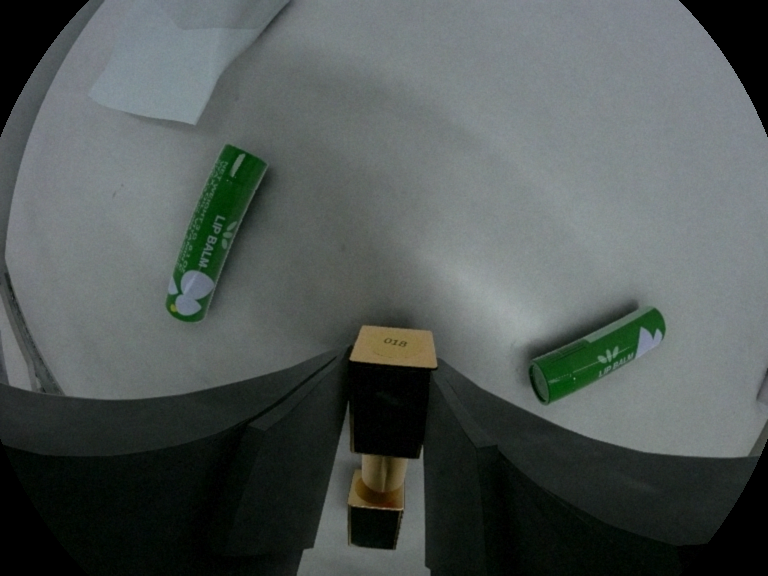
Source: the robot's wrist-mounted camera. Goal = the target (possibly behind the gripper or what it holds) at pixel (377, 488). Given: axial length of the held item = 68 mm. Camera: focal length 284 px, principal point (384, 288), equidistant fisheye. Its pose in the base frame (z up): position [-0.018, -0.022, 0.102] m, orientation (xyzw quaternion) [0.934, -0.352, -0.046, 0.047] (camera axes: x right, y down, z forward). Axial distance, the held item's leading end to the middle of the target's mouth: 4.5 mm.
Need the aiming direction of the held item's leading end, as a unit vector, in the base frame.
[-0.70, -0.69, -0.16]

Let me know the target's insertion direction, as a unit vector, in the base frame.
[-0.71, -0.71, 0.00]

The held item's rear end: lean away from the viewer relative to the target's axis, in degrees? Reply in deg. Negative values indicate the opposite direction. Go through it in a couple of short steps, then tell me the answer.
Leading end at (382, 482)
50 mm back along its center line: (391, 393)
If it were straight, that would be at (391, 380)
The difference has a component of 11.0 px toward the viewer
At about 1.36 px/mm, that's 11.0 / 1.36 = 8.1 mm
Its rear end leans asin(8.1 / 50) = 9° that way, so its leading end points away from the viewer
Answer: -9

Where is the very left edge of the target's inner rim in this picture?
(354, 485)

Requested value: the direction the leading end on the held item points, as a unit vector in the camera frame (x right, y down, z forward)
[-0.06, 0.96, 0.28]

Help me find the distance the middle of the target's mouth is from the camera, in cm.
13.2 cm

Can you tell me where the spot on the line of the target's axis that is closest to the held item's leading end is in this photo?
(378, 481)

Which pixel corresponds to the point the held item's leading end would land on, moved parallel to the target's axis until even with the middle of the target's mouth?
(381, 489)

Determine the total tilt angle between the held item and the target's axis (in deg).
9°
